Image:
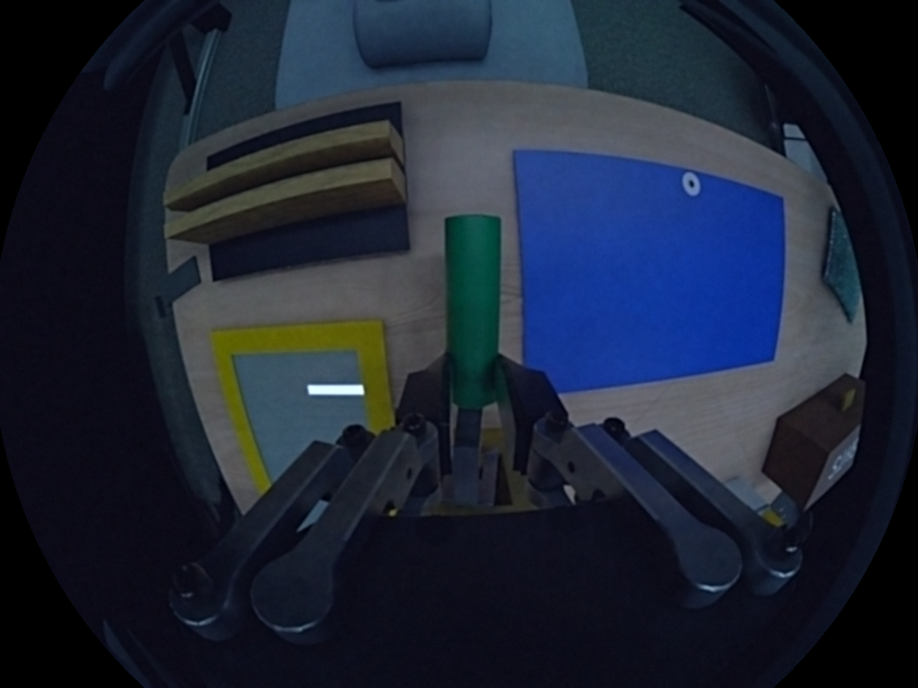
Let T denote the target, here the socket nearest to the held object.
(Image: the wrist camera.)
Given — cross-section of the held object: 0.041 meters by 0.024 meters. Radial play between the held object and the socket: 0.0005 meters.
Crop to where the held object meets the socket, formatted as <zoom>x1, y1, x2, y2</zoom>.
<zoom>260, 140, 660, 540</zoom>
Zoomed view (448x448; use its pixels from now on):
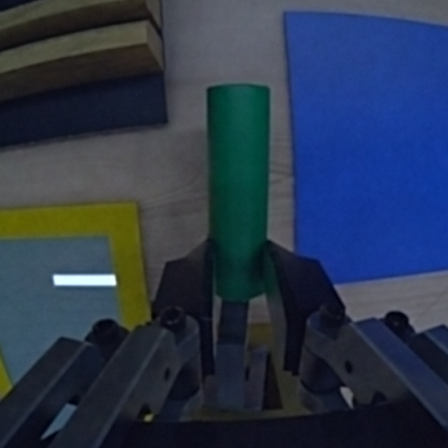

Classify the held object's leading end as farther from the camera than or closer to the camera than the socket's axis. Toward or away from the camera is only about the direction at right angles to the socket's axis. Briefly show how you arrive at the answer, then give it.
Leading end at [236, 377], socket at [248, 377]
Gap along the axis ≈ 2.2 mm
Pushed straight in, it lands at [236, 381]
Its miss has a component of 3.6 px closer to the camera
Scale that way ≈ 1.44 px/mm
Offset = 3.6 / 1.44 = 2.5 mm
Answer: closer

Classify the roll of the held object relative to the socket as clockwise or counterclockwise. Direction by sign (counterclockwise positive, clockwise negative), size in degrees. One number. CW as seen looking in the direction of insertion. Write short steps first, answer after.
Across its leading end, its midline runs from [208, 374] to [264, 379]
Matched to the socket, that would run from [208, 377] to [264, 376]
So it's rolled about 9° clockwise
Answer: -9

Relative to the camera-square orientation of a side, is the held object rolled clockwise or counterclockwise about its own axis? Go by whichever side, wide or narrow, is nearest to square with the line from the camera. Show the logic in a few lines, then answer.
Across its leading end, its midline runs from [208, 374] to [264, 379]
Square to the camera, that would run from [208, 376] to [264, 377]
So it's rolled about 6° clockwise
Answer: clockwise

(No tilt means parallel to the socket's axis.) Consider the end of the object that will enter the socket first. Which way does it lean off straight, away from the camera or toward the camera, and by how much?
Away from the camera, 2°

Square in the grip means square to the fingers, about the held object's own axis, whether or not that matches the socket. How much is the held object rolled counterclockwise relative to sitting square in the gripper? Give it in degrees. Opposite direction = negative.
-9
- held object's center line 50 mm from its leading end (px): [238, 272]
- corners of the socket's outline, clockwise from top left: [219, 351], [270, 350], [283, 409], [219, 411]
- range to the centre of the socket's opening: 16.2 cm
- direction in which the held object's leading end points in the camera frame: [0.00, 0.95, 0.31]
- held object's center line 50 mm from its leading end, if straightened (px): [238, 270]
